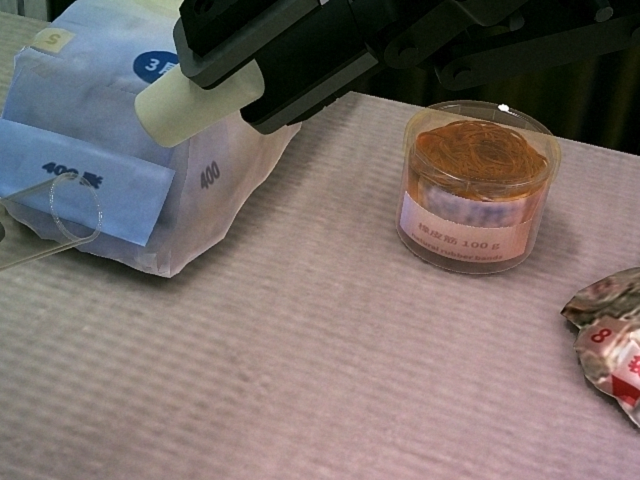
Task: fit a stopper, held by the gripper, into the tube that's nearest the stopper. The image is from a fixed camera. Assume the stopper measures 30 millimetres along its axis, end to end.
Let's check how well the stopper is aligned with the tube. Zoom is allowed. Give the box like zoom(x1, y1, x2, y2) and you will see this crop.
zoom(0, 0, 320, 320)
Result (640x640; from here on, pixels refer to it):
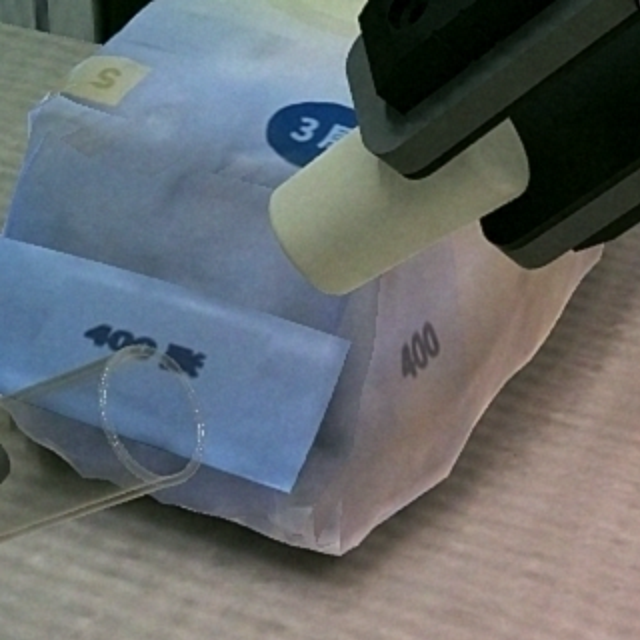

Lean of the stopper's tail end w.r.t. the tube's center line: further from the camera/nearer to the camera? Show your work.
If it were straight, the stopper would be seen about 54° from end-on
It's seen about 64° from end-on
Its tail end leans 64 - 54 = 10° further from the camera, so its leading end points nearer to the camera
Answer: further

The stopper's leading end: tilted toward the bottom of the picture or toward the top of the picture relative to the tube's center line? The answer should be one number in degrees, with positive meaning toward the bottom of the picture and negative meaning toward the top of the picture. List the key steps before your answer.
Leading end at (307, 244)
10 mm back along its center line: (365, 205)
If it were straight, that would be at (366, 220)
The difference has a component of 14.5 px toward the top of the picture
At about 7.83 px/mm, that's 14.5 / 7.83 = 1.9 mm
Its tail end leans asin(1.9 / 10) = 11° that way, so its leading end points toward the bottom of the picture
Answer: 11

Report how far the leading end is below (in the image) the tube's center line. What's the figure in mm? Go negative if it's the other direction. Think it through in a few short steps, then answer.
Leading end at (307, 244), tube at (156, 414)
Gap along the axis ≈ 34.4 mm
Pushed straight in, it lands at (118, 320)
Its miss has a component of 101.5 px toward the top of the picture
Scale that way ≈ 7.27 px/mm
Offset = 101.5 / 7.27 = 14.0 mm
Answer: -14.0
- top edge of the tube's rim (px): (132, 354)
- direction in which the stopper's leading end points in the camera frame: [-0.81, 0.46, 0.37]
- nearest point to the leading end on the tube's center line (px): (346, 344)
